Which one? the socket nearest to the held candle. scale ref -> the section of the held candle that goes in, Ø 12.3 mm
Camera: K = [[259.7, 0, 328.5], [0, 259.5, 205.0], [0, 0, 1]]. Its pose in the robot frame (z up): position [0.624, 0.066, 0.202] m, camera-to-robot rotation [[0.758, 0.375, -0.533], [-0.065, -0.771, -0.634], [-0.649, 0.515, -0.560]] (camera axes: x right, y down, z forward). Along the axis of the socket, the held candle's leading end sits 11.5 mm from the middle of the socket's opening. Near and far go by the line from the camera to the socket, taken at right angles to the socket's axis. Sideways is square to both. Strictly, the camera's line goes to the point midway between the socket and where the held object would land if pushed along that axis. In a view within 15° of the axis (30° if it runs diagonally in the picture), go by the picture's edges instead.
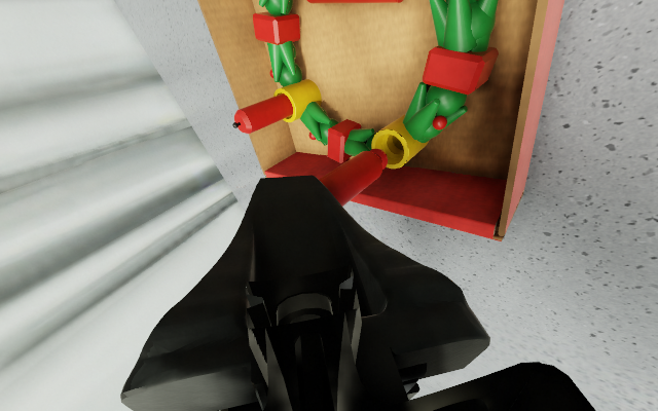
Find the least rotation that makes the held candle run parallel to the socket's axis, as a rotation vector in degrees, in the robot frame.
[3, -2, 0]
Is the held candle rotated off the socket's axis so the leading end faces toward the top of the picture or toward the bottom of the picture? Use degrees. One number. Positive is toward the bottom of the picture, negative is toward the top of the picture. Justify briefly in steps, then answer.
Leading end at (378, 158)
30 mm back along its center line: (346, 181)
If it were straight, that would be at (345, 184)
The difference has a component of 1.1 px toward the top of the picture
At about 2.1 px/mm, that's 1.1 / 2.1 = 0.5 mm
Its back end leans asin(0.5 / 30) = 1° that way, so its leading end points toward the bottom of the picture
Answer: 1
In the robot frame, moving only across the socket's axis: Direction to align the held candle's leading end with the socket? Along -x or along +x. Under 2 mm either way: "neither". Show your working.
Move toward the bottom of the picture ≈ -0.3 mm, along [0.74, -0.67, 0.00]
Move to the far side ≈ 0.4 mm, along [-0.67, -0.74, 0.00]
x: -0.3 × 0.74 + 0.4 × -0.67 = -0.5 mm
Answer: neither
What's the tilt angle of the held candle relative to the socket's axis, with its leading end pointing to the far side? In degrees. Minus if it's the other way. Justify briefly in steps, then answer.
If it were straight, the held candle would be seen about 41° from end-on
It's seen about 38° from end-on
Its back end leans 41 - 38 = 3° to the near side, so its leading end points to the far side
Answer: 3
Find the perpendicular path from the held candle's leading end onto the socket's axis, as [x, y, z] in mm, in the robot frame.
[-0.5, -0.1, 0.0]
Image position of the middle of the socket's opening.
(389, 149)
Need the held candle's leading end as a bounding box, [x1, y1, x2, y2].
[369, 147, 389, 168]
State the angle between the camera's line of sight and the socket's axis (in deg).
39
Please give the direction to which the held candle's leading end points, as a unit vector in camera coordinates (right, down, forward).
[0.63, -0.48, 0.61]
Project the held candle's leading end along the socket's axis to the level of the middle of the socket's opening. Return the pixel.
(389, 149)
